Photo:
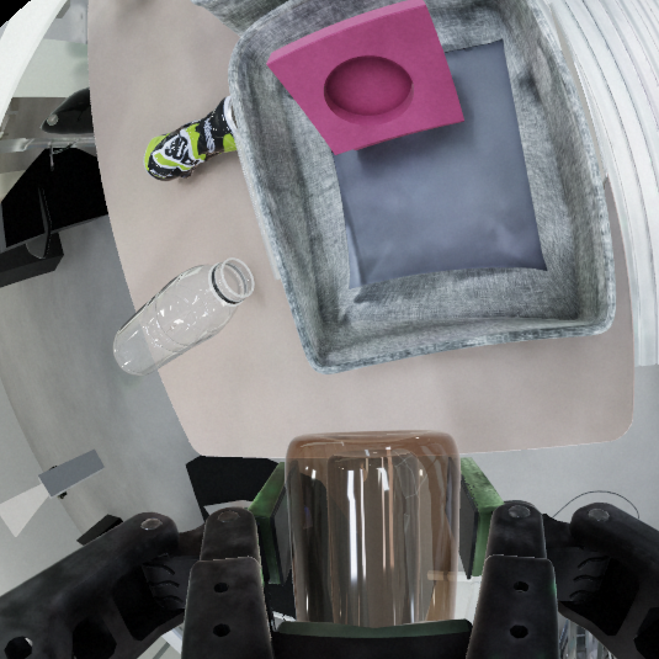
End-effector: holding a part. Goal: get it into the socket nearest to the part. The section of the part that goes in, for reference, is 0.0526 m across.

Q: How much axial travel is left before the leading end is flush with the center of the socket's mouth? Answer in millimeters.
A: 197.7 mm
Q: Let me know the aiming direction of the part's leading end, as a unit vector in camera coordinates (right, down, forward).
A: [-0.03, -0.99, 0.10]
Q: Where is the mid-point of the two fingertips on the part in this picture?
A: [374, 485]
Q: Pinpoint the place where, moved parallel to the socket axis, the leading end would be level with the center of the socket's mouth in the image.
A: [362, 78]
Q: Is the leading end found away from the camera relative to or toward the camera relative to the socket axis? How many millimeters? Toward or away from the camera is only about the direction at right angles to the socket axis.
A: toward, 10.8 mm
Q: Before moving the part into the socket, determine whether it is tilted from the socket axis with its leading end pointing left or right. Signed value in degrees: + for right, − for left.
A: -1.2
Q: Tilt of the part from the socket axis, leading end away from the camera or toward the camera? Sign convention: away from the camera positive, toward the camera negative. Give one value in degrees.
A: -6.6
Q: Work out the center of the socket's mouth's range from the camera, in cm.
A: 23.7 cm
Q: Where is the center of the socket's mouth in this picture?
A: [368, 92]
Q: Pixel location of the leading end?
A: [371, 432]
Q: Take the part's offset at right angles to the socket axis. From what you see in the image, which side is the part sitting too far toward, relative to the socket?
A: The left
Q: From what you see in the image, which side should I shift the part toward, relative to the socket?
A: The right
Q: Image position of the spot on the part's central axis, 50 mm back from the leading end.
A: [375, 585]
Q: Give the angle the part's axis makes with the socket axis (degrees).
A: 6.7°
